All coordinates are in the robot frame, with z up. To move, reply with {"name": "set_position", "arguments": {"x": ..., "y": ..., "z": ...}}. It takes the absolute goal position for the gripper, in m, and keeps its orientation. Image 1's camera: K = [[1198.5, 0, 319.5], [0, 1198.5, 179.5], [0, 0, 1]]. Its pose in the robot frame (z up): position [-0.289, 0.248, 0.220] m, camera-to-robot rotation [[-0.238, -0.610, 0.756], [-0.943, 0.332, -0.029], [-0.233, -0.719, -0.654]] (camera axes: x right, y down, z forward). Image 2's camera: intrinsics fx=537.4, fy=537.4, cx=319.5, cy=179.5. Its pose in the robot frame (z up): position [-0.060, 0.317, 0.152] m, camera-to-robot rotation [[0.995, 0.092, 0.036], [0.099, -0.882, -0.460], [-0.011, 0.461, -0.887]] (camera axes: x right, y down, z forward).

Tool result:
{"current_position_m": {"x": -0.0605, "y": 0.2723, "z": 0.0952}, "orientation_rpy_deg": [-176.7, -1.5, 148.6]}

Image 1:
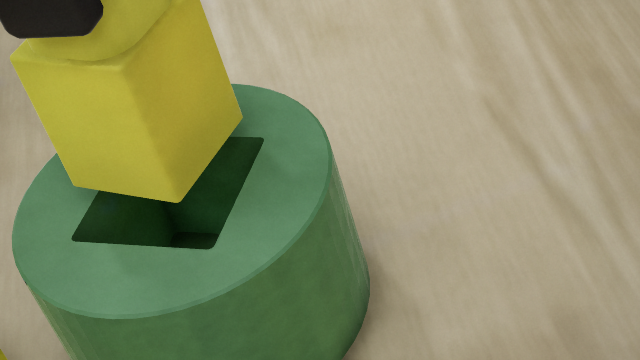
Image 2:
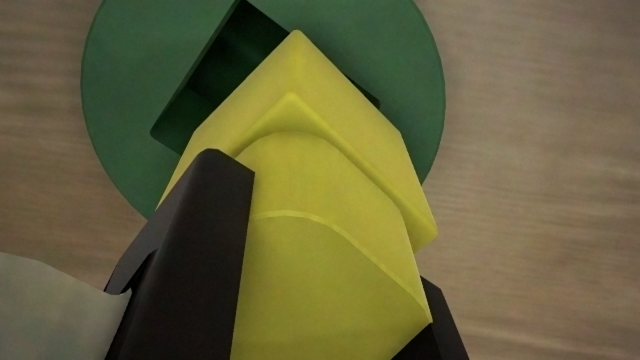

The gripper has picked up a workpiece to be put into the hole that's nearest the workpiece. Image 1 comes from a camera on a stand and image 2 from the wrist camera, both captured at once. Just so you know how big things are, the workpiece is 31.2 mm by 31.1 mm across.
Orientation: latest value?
[-176.7, -1.5, 148.6]
